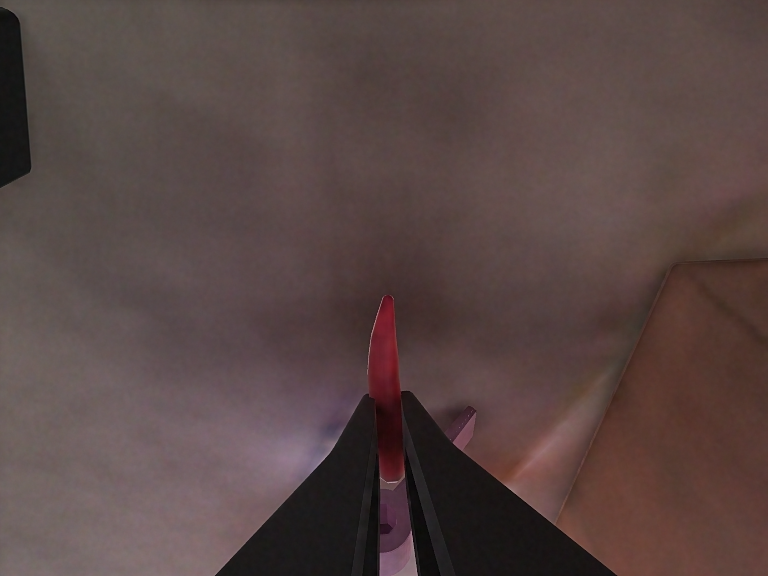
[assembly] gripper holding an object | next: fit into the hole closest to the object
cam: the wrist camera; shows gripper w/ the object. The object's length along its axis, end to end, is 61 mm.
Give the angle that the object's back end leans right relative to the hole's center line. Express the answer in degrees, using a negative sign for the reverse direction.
-1
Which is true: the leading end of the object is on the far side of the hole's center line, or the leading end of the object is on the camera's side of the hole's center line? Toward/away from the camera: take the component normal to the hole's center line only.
camera's side
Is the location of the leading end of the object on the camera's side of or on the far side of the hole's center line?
camera's side
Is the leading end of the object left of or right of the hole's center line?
right
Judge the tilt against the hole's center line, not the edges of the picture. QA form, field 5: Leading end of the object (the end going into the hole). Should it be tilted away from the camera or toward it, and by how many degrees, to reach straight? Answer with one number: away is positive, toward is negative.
12°
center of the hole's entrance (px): [381, 518]
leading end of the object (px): [392, 478]
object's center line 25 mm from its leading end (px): [387, 412]
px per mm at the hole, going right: 2.9
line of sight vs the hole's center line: 25 deg
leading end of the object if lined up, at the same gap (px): [378, 469]
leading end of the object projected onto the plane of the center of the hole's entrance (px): [393, 527]
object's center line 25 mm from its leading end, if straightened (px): [390, 426]
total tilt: 12 deg
